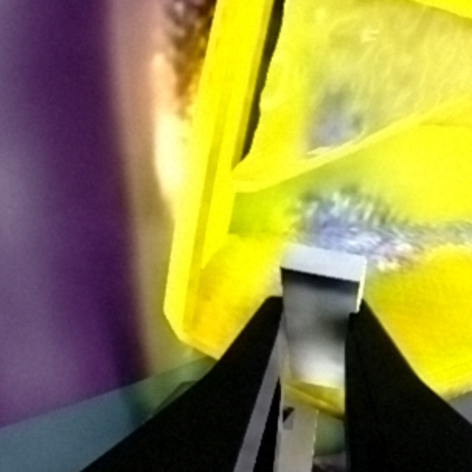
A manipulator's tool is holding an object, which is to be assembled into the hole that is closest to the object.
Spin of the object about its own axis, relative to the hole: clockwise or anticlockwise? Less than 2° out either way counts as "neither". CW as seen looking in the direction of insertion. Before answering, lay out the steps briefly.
Across its leading end, its midline runs from x=292, y=370 to x=347, y=381
Matched to the hole, that would run from x=291, y=372 to x=347, y=378
So it's rolled about 5° clockwise
Final answer: Clockwise
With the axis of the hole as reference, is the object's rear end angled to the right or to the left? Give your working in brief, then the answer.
Leading end at x=319, y=375
50 mm back along its center line: x=323, y=276
If it were straight, that would be at x=401, y=270
The difference has a component of 75.6 px to the left
At about 5.83 px/mm, that's 75.6 / 5.83 = 13.0 mm
Its rear end leans asin(13.0 / 50) = 15° that way, so its leading end points to the right
Final answer: Left
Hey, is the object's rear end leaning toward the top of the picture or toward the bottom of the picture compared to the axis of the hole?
Down
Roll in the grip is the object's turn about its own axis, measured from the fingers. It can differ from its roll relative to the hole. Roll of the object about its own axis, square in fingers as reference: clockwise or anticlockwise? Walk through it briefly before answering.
Across its leading end, its midline runs from x=292, y=370 to x=347, y=381
Square in the fingers, that would run from x=291, y=375 to x=347, y=376
So it's rolled about 10° clockwise
Final answer: Clockwise
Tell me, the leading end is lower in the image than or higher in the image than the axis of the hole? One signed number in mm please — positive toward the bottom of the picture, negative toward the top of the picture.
-1.7
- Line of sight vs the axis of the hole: 21°
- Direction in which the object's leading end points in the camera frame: [-0.05, 0.67, 0.74]
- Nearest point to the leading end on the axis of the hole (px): x=290, y=378
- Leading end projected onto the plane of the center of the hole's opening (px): x=291, y=411
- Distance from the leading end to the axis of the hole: 7.1 mm
